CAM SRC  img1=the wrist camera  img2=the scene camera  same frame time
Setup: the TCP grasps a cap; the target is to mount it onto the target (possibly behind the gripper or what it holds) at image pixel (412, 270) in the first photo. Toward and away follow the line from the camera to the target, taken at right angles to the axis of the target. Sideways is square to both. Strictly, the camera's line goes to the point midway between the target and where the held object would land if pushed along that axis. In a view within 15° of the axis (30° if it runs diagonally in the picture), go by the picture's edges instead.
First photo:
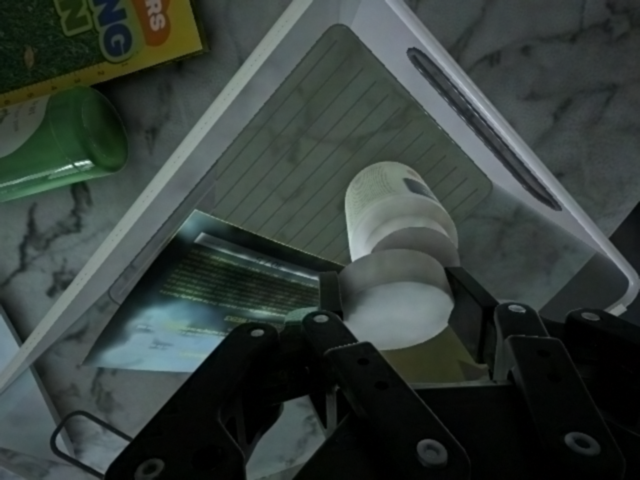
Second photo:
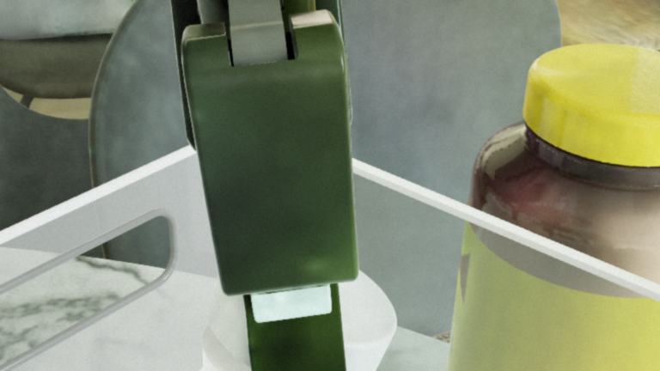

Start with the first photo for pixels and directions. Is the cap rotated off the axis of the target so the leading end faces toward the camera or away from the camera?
toward
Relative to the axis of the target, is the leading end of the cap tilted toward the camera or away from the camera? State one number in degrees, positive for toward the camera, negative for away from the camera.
20.1
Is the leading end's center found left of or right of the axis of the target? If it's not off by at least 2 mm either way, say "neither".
left
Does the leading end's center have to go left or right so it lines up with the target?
right
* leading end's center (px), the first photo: [388, 287]
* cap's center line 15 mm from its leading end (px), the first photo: [394, 318]
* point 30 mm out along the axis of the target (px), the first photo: [428, 309]
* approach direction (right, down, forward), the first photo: [0.02, -0.41, 0.91]
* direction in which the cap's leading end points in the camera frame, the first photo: [-0.04, -0.70, 0.71]
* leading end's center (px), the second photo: [291, 335]
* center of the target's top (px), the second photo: [277, 339]
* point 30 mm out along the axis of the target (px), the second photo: [280, 246]
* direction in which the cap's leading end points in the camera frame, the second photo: [-0.38, 0.84, 0.38]
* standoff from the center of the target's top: 0.99 cm
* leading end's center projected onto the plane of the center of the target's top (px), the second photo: [290, 365]
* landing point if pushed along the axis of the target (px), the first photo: [385, 276]
